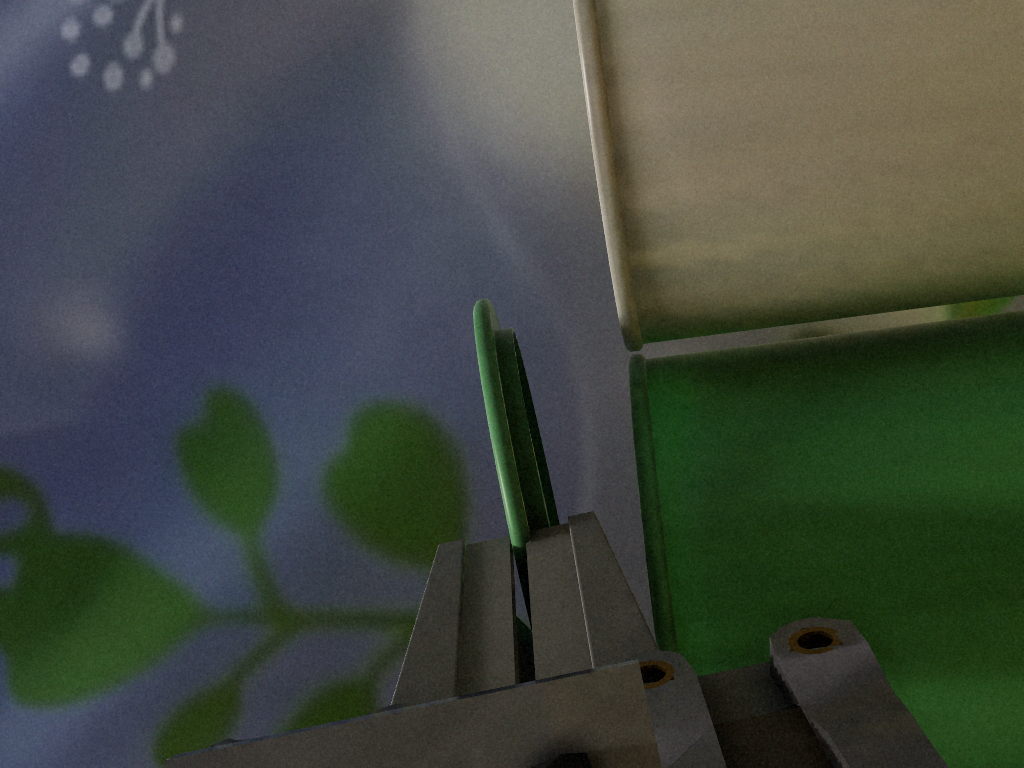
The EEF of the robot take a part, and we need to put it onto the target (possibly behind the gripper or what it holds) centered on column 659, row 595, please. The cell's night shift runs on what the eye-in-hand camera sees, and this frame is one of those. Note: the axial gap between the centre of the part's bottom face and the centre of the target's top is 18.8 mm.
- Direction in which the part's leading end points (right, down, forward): [0.98, -0.21, -0.04]
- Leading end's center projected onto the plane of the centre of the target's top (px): (644, 496)
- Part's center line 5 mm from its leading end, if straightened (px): (527, 509)

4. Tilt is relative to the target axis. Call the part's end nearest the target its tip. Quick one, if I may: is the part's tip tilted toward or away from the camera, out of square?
Away

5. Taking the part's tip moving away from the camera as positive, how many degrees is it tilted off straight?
4°

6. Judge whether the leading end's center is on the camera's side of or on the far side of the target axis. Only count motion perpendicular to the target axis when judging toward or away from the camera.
Camera's side

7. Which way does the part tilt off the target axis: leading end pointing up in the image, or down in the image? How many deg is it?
Up, 6 degrees

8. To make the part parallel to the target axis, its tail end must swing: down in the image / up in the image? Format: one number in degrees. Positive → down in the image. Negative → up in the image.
-6

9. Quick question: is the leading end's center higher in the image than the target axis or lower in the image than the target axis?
Higher

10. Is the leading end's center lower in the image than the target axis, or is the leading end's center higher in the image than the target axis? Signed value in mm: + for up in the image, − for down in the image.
20.3
